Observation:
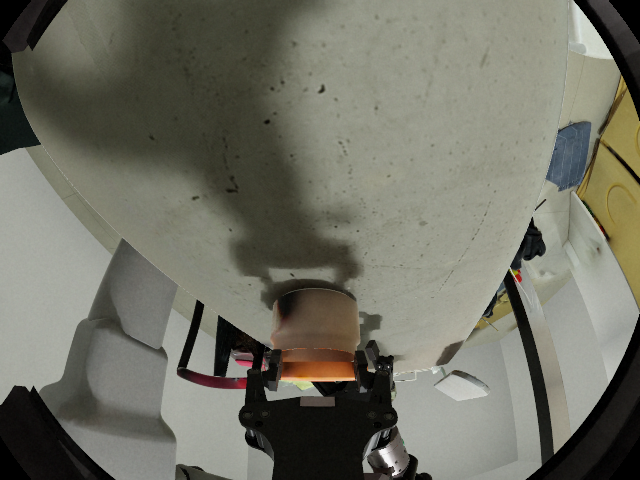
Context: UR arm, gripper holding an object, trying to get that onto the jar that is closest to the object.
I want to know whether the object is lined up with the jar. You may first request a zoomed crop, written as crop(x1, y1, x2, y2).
crop(230, 290, 380, 440)
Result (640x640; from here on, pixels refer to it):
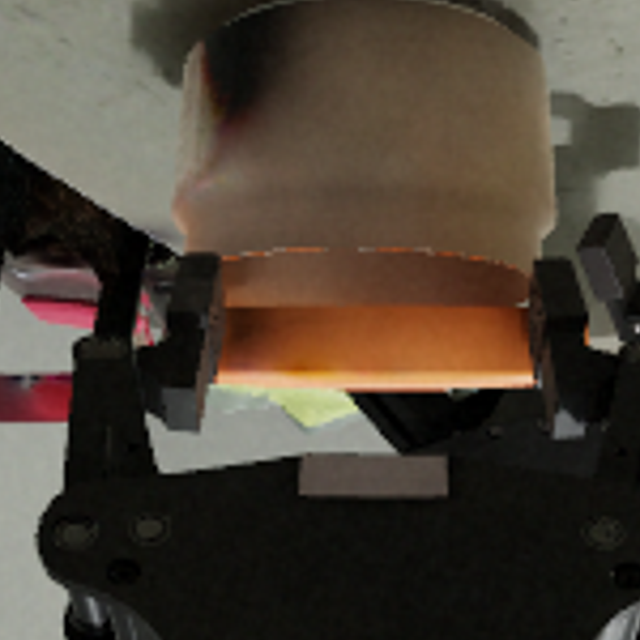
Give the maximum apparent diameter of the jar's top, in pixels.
359 px
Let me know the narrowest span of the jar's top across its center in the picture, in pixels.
80 px
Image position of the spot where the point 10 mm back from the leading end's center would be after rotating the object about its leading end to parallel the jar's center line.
[379, 367]
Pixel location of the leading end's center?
[380, 324]
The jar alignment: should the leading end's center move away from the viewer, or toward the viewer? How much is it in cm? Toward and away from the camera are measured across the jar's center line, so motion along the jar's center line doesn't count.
Hard to tell from this view: probably between 0.30 cm toward and 1.60 cm away. A closer look or another angle would help.
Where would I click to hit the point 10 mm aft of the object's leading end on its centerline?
[379, 368]
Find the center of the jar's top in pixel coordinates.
[362, 292]
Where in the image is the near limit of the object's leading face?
[382, 305]
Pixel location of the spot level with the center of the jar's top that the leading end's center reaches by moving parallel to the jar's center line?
[380, 280]
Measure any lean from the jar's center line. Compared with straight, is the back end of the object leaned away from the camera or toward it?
Away from the camera
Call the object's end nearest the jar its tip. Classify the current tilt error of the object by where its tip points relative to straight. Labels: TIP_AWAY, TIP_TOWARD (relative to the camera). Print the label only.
TIP_TOWARD
